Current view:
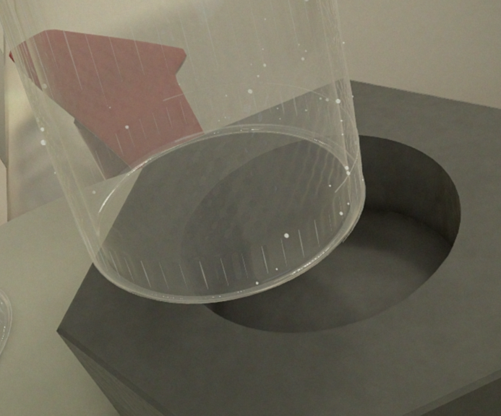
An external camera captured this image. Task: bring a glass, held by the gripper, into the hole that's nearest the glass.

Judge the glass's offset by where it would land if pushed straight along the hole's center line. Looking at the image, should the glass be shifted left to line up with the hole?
No
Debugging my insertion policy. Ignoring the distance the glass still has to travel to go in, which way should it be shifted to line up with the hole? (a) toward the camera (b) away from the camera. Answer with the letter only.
a
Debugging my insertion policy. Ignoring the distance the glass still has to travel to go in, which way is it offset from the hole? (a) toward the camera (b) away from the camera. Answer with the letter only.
b
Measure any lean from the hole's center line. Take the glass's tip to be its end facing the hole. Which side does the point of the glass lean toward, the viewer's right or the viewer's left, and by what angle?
The viewer's left, 6°
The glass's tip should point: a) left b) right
b
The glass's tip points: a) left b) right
a
